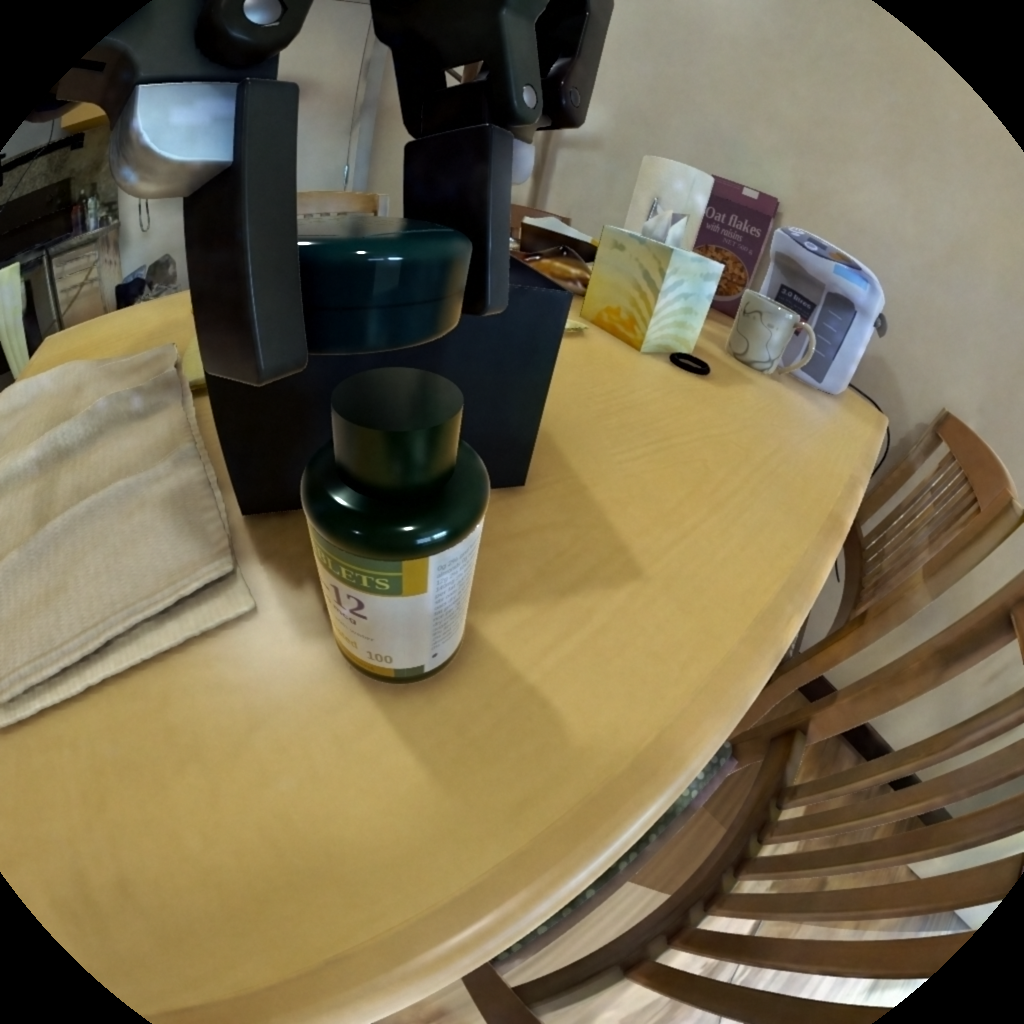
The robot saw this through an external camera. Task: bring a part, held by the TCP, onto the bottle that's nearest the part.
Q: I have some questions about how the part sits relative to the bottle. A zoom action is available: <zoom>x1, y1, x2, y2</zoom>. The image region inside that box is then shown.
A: <zoom>60, 150, 510, 600</zoom>
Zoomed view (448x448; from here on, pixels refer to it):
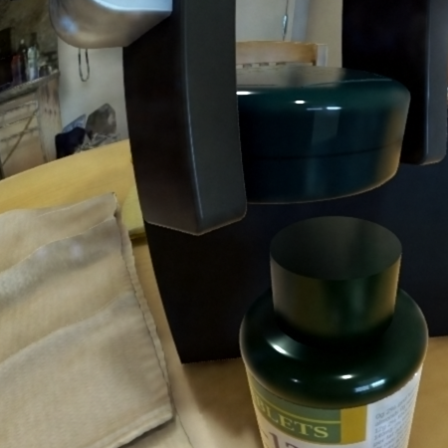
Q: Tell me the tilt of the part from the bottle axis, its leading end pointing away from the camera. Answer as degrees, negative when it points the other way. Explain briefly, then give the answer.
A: If it were straight, the part would be seen about 72° from end-on
It's seen about 72° from end-on
Its top leans 72 - 72 = 0°
Answer: 0
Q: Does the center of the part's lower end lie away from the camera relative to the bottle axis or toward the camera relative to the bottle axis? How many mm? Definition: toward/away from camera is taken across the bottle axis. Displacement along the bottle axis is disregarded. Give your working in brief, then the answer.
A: Leading end at (287, 162), bottle at (335, 243)
Gap along the axis ≈ 24.0 mm
Pushed straight on, it lands at (288, 275)
Its miss has a component of 30.6 px toward the camera
Scale that way ≈ 2.32 px/mm
Offset = 30.6 / 2.32 = 13.2 mm
Answer: Toward, 13.2 mm
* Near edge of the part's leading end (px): (277, 206)
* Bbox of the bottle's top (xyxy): [270, 216, 401, 280]
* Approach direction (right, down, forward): [-0.18, 0.72, 0.67]
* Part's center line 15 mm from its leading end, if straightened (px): (290, 78)
